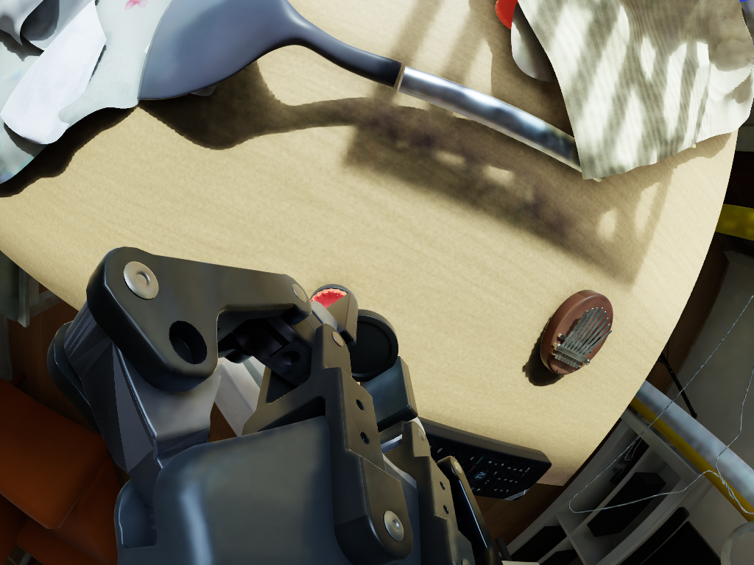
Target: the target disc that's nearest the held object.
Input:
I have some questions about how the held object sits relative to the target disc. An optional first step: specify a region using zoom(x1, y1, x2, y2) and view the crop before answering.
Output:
zoom(270, 220, 470, 420)
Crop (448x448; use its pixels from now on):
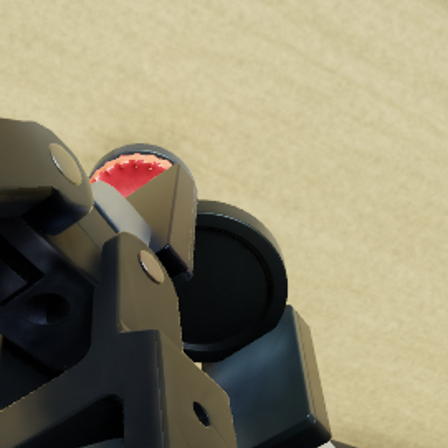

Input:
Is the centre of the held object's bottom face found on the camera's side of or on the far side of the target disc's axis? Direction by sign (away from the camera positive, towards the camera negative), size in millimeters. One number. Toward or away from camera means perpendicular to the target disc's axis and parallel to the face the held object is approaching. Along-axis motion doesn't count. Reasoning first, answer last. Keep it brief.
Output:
Leading end at (202, 276), target disc at (138, 217)
Gap along the axis ≈ 56.7 mm
Pushed straight on, it lands at (193, 181)
Its miss has a component of 36.9 px towards the camera
Scale that way ≈ 3.54 px/mm
Offset = 36.9 / 3.54 = 10.4 mm
Final answer: -10.4

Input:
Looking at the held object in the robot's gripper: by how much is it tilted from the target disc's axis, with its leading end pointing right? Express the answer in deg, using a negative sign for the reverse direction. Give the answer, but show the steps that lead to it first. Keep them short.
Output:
Leading end at (202, 276)
10 mm back along its center line: (201, 301)
If it were straight, that would be at (204, 300)
The difference has a component of 3.5 px left
At about 5.57 px/mm, that's 3.5 / 5.57 = 0.6 mm
Its tail end leans asin(0.6 / 10) = 3° that way, so its leading end points right
Final answer: 3
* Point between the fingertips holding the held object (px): (200, 276)
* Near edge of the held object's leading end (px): (205, 198)
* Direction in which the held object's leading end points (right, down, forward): [-0.02, -0.28, 0.96]
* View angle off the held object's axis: 27°
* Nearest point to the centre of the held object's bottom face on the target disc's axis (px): (127, 321)
